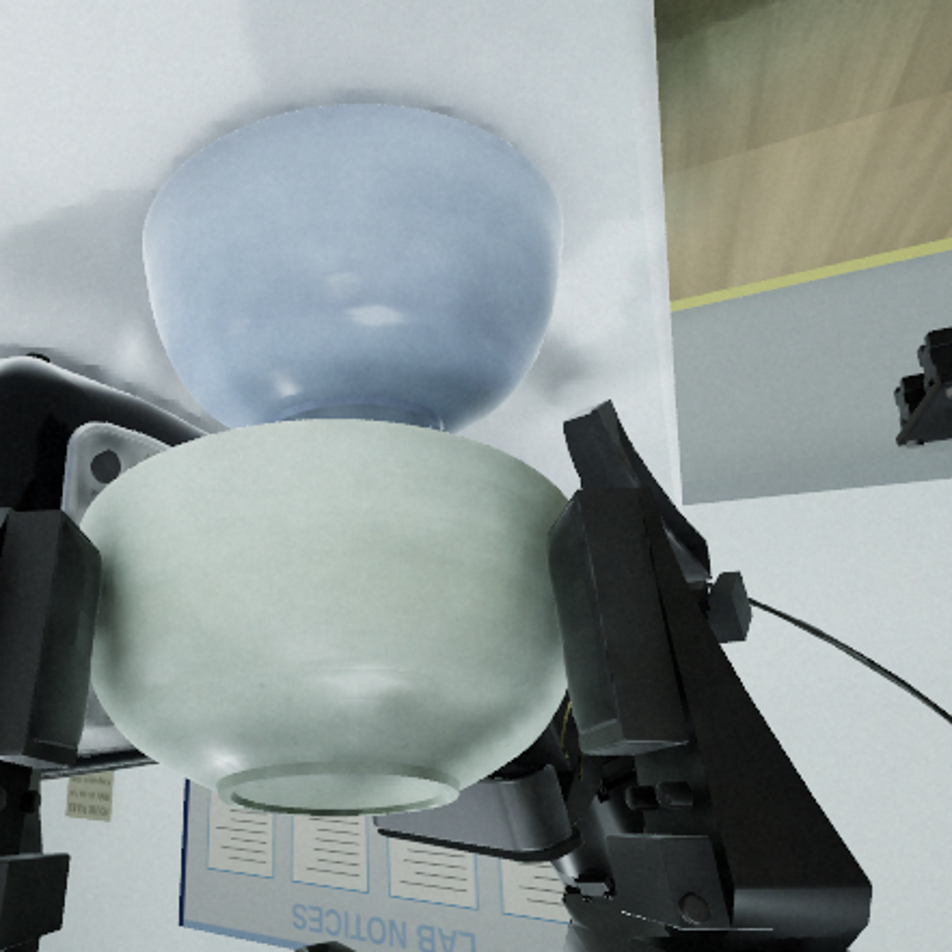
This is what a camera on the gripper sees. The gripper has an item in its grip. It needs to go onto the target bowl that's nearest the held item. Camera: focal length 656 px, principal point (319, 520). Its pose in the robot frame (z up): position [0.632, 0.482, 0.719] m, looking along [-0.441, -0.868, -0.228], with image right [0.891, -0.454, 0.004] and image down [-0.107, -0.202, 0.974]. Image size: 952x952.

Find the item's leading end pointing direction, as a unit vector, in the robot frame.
[-0.15, -0.29, -0.94]
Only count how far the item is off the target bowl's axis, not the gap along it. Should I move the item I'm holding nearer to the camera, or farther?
I should move it farther.
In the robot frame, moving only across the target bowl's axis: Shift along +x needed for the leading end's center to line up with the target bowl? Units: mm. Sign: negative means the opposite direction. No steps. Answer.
0.5
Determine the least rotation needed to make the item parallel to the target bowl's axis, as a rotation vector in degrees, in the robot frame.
[17, -9, 0]
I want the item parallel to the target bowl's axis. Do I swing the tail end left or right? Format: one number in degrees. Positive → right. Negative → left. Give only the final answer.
-1
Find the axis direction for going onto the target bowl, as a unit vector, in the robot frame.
[0.00, 0.00, -1.00]
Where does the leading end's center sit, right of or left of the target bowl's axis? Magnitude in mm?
left, 7.2 mm
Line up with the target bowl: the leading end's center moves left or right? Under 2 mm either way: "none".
right
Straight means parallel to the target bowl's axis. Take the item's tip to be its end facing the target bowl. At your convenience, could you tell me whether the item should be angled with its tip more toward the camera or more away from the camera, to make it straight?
Toward
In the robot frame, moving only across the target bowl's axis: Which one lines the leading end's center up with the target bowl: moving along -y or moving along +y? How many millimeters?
-y, 16.1 mm
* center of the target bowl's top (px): (353, 438)
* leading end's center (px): (330, 576)
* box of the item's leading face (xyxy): [77, 413, 580, 661]
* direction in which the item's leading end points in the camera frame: [-0.01, -0.84, 0.54]
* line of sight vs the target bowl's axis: 70°
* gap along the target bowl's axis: 44.9 mm
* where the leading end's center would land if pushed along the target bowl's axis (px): (329, 421)
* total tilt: 19°
